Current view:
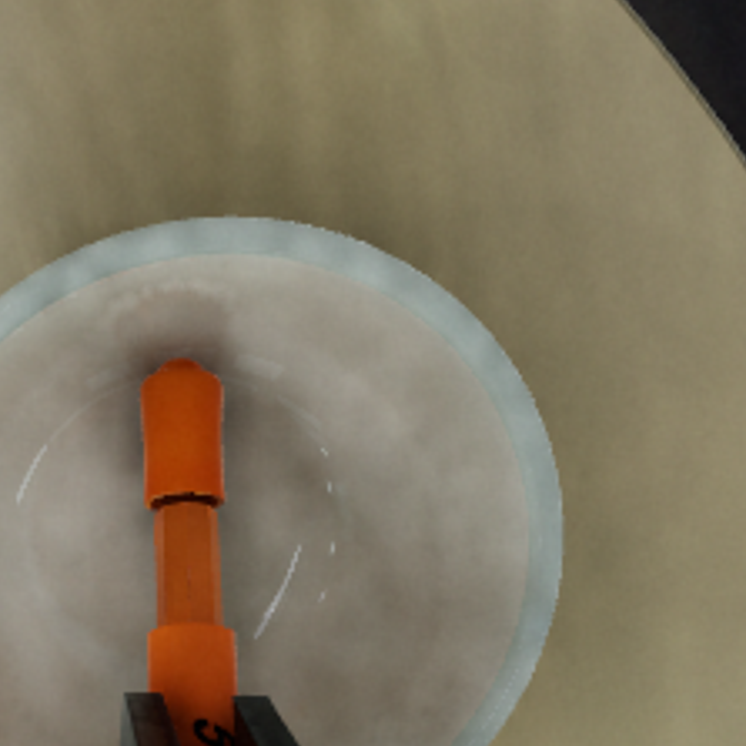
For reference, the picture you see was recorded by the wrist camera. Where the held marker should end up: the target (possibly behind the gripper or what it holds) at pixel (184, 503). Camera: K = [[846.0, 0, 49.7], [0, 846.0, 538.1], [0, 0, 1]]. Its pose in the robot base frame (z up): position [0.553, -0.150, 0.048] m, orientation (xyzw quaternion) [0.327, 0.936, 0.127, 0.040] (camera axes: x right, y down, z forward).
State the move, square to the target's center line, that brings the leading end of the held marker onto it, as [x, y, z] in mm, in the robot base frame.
[0.2, -0.1, -0.1]

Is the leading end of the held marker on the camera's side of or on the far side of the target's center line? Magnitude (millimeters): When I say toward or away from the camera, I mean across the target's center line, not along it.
Can't tell exactly from this view: somewhere between 7.0 mm to the camera's side and 4.0 mm to the far side. I'd look again from closer, or from another side.

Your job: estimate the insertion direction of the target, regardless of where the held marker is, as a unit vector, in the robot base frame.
[-0.55, -0.67, -0.50]

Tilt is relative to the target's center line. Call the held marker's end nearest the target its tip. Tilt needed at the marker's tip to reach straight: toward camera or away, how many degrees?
Toward, 6°

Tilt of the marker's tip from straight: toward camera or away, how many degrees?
Away, 6°
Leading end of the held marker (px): (185, 514)
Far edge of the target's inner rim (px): (184, 513)
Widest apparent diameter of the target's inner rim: 69 px
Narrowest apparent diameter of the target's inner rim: 20 px
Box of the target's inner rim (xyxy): [150, 493, 218, 513]
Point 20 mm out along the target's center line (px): (186, 593)
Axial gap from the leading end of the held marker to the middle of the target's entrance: 2.5 mm
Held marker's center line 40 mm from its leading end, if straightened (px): (191, 700)
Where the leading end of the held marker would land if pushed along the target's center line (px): (185, 503)
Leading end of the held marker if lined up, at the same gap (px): (184, 514)
